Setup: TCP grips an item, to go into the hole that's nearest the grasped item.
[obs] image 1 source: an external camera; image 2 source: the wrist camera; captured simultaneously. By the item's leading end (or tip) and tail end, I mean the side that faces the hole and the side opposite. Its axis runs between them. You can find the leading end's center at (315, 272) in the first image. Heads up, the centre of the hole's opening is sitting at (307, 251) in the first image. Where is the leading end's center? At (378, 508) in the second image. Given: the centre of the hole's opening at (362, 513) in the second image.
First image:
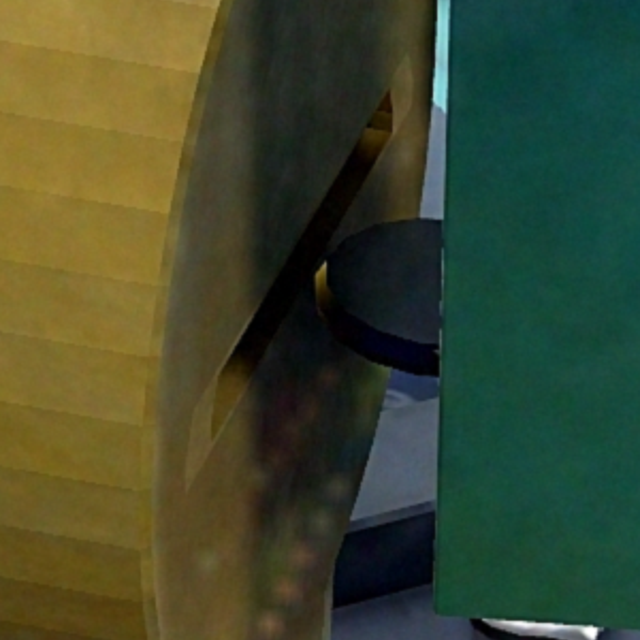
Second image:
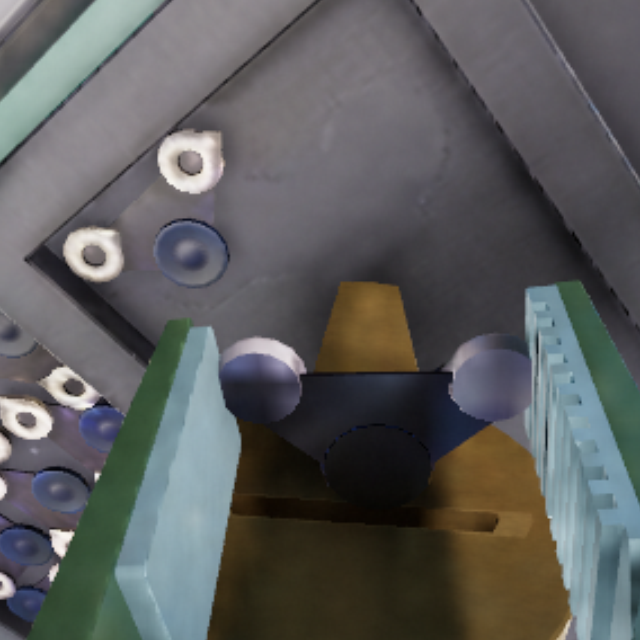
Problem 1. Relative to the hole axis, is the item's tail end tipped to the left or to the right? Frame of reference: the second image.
left

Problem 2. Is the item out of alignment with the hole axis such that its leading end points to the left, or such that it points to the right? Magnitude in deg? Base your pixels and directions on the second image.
right, 5 deg

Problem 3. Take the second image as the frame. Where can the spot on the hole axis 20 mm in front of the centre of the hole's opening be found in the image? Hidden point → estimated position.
(371, 417)

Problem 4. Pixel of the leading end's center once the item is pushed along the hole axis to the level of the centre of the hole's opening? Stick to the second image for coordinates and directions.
(377, 514)

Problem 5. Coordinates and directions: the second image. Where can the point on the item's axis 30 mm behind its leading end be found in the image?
(376, 345)

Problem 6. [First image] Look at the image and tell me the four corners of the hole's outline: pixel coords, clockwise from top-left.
(394, 79), (392, 132), (211, 443), (211, 386)

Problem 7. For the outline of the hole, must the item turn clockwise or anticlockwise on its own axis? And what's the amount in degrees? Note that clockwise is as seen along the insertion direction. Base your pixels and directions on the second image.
0 deg

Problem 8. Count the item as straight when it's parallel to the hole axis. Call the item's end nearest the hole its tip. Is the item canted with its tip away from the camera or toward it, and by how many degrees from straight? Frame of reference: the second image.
Tip toward the camera, 4°

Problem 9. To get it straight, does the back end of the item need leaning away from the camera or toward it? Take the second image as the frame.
Toward the camera

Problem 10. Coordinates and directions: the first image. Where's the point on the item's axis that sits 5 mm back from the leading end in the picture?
(385, 286)

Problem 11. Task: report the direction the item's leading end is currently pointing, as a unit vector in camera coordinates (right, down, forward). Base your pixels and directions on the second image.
[0.05, 0.85, 0.53]

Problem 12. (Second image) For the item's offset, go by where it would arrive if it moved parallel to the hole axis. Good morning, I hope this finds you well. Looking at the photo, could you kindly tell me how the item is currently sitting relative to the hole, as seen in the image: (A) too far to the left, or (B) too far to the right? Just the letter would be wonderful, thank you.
B

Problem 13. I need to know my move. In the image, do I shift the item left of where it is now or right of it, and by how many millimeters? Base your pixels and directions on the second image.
Left of it, 2.4 mm

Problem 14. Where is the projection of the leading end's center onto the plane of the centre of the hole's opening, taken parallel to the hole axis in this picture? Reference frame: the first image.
(297, 269)

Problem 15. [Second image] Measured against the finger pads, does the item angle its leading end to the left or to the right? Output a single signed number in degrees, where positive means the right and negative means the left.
-5

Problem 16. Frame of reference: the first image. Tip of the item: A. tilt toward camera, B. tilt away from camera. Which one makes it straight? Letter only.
B

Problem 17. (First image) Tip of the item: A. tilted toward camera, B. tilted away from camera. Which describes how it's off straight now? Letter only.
A
